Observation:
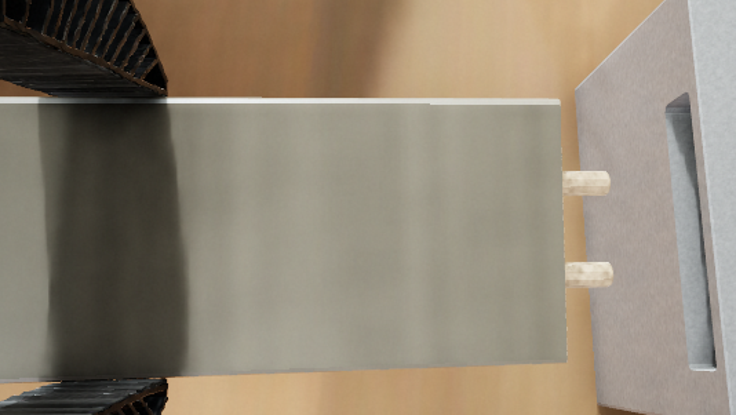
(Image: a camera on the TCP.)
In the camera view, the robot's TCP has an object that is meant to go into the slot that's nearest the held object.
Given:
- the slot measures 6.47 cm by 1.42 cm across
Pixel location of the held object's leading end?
[609, 228]
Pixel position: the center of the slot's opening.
[688, 229]
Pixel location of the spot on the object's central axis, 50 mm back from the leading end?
[403, 231]
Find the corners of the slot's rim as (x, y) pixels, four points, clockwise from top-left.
[664, 106], [688, 89], [717, 371], [689, 370]
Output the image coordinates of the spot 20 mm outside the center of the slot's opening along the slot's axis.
[607, 230]
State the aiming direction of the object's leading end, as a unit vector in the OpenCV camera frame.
[0.99, -0.01, 0.12]
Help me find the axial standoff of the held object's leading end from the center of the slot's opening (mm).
17 mm
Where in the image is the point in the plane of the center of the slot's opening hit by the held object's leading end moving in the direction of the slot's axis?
[676, 227]
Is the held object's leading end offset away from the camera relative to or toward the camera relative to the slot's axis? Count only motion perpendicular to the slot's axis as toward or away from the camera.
away
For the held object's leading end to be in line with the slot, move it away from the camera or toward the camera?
toward
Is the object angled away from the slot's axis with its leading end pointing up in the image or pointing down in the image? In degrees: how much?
0°
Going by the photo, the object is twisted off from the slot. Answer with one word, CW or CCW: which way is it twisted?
CW
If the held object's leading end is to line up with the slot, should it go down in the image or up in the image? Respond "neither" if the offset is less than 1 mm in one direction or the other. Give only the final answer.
neither
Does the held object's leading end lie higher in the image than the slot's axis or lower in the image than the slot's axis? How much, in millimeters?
higher, 1 mm
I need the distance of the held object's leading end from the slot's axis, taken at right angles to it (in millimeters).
7 mm
